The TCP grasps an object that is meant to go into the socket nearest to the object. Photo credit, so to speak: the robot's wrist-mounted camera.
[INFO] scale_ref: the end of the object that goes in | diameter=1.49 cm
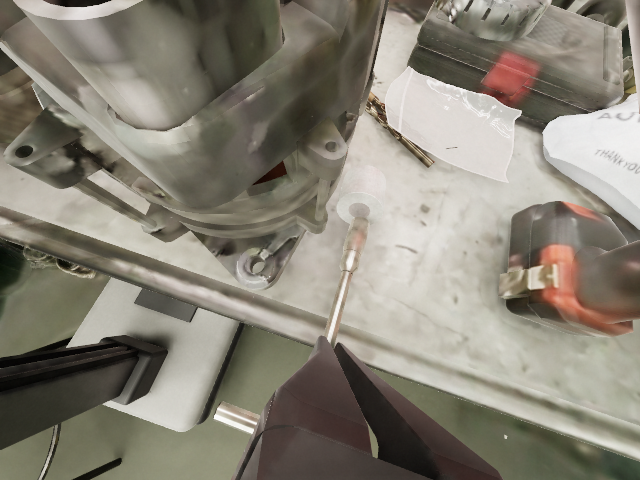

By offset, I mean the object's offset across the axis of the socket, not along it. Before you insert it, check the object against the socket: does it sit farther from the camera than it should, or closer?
Farther
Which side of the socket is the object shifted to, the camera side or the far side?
The far side, 11 mm.
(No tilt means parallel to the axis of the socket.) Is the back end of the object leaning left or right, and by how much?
Left, 4°
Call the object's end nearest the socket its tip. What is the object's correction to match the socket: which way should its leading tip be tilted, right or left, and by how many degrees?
Left, 4 degrees
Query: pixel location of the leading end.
(360, 222)
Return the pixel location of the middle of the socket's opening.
(359, 210)
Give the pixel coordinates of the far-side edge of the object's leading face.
(359, 229)
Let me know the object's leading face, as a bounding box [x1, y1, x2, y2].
[351, 216, 370, 229]
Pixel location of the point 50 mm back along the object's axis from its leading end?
(345, 279)
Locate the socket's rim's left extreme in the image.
(348, 209)
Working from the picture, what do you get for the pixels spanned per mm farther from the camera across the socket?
1.0
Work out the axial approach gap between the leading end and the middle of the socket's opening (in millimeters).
2 mm
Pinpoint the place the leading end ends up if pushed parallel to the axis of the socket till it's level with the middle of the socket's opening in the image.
(360, 221)
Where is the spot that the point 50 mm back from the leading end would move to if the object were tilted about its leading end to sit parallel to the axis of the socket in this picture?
(350, 280)
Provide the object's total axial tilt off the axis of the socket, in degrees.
4°
